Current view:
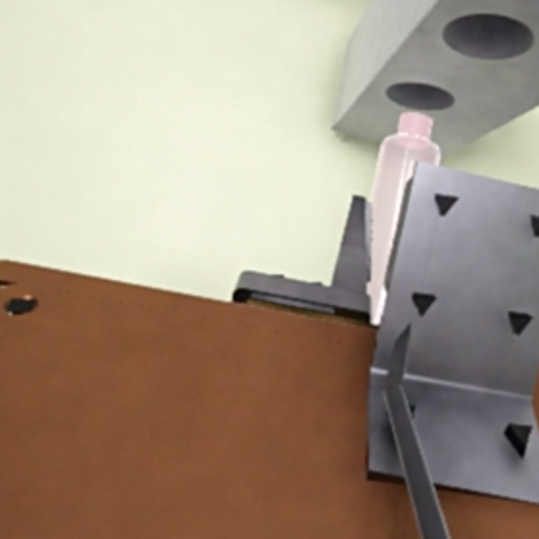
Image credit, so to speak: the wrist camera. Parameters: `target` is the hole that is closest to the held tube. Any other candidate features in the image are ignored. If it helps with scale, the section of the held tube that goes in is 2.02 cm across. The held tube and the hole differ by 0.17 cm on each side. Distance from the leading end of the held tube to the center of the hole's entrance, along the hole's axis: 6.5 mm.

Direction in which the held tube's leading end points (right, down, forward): [0.19, -0.96, 0.21]
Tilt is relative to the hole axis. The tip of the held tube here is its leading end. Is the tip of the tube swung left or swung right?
It's swung right.
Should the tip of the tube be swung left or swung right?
It should be swung left.
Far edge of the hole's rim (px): [418, 109]
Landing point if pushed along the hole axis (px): [419, 100]
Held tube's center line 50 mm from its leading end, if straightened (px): [394, 264]
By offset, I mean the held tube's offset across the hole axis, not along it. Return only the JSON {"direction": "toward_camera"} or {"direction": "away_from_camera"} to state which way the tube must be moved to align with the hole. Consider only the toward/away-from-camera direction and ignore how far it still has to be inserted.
{"direction": "toward_camera"}
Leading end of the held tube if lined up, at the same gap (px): [417, 115]
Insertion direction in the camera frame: [0.15, -0.96, 0.24]
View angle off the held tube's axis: 71°
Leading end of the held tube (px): [416, 118]
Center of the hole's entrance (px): [420, 97]
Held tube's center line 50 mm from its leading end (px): [389, 264]
